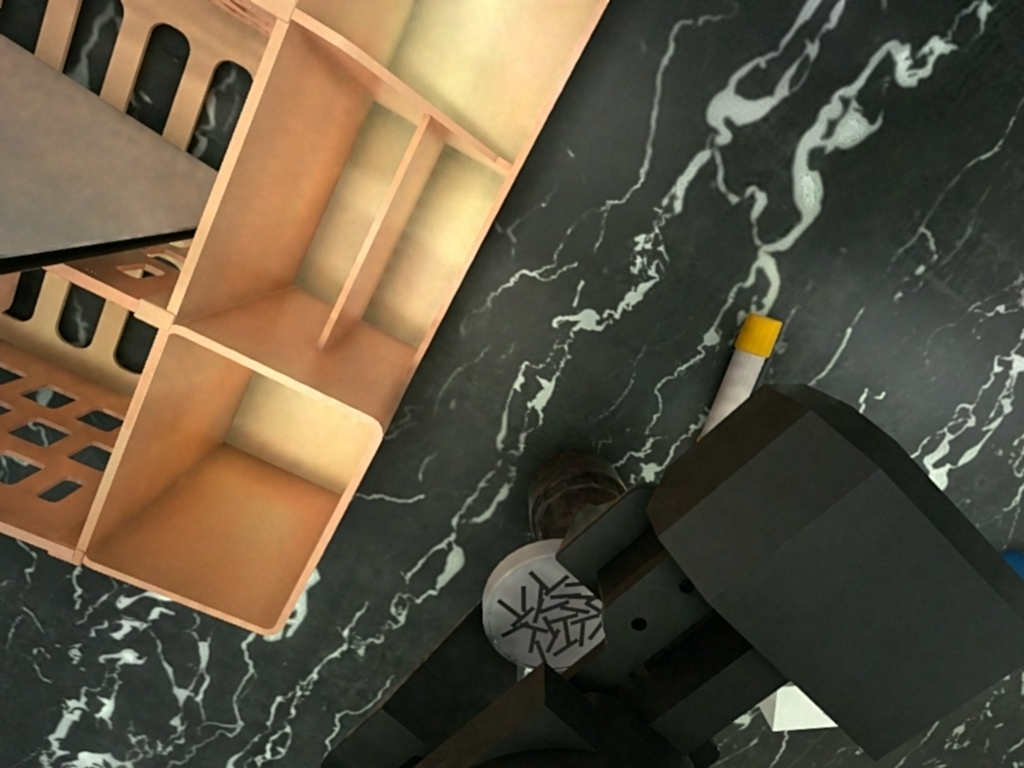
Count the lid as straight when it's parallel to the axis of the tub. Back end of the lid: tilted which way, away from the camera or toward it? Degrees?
Away from the camera, 3°
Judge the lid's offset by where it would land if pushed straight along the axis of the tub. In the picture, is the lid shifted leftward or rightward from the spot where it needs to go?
It's shifted leftward.
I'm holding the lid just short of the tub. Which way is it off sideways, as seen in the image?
Left.
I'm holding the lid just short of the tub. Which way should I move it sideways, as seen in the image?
Right.
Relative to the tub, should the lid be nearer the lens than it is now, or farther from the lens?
Farther
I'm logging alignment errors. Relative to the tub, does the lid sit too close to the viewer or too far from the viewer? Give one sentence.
It sits too close to the viewer.
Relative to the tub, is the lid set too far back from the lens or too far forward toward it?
Too far forward toward the lens, 7.8 mm.
